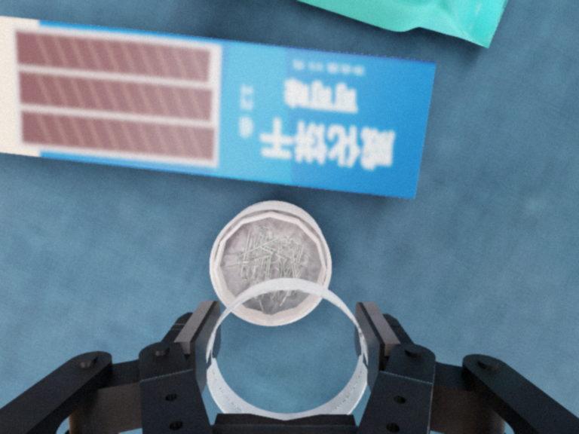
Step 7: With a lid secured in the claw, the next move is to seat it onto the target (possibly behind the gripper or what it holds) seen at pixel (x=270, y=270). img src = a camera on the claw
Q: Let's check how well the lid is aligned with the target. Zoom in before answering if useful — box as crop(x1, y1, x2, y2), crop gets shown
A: crop(150, 124, 460, 434)
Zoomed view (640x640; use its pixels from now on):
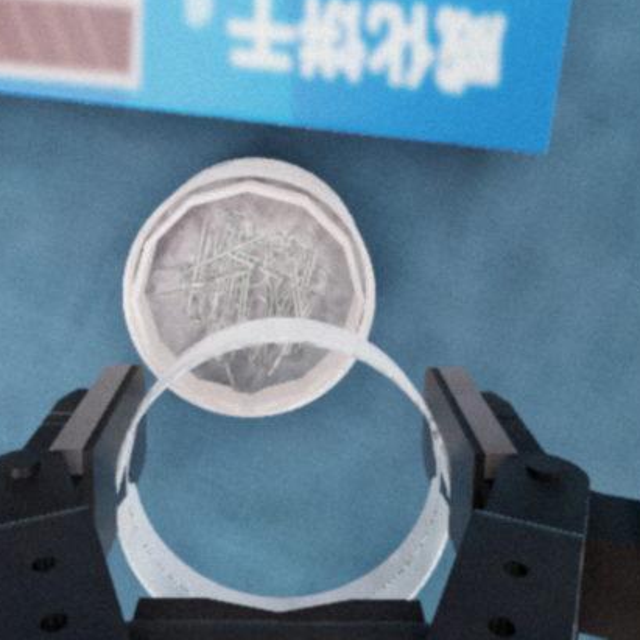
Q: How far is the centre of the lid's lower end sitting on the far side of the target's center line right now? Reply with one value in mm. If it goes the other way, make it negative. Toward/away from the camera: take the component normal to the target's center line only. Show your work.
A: Leading end at (283, 462), target at (247, 301)
Gap along the axis ≈ 23.7 mm
Pushed straight on, it lands at (284, 410)
Its miss has a component of 105.2 px away from the camera
Scale that way ≈ 4.41 px/mm
Offset = 105.2 / 4.41 = 23.9 mm
So: 23.9
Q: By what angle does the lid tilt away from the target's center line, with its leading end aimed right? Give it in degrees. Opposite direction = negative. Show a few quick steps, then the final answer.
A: Leading end at (283, 462)
10 mm back along its center line: (283, 491)
If it were straight, that would be at (283, 489)
The difference has a component of 0.5 px right
At about 5.68 px/mm, that's 0.5 / 5.68 = 0.1 mm
Its back end leans asin(0.1 / 10) = 1° that way, so its leading end points left
So: -1
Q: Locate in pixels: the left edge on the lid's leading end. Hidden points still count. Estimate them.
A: (132, 449)
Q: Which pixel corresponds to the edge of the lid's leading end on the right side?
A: (432, 474)
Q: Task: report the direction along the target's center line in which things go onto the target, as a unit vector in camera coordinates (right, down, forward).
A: [0.00, -0.12, 0.99]
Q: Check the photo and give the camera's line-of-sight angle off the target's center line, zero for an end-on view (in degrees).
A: 16°
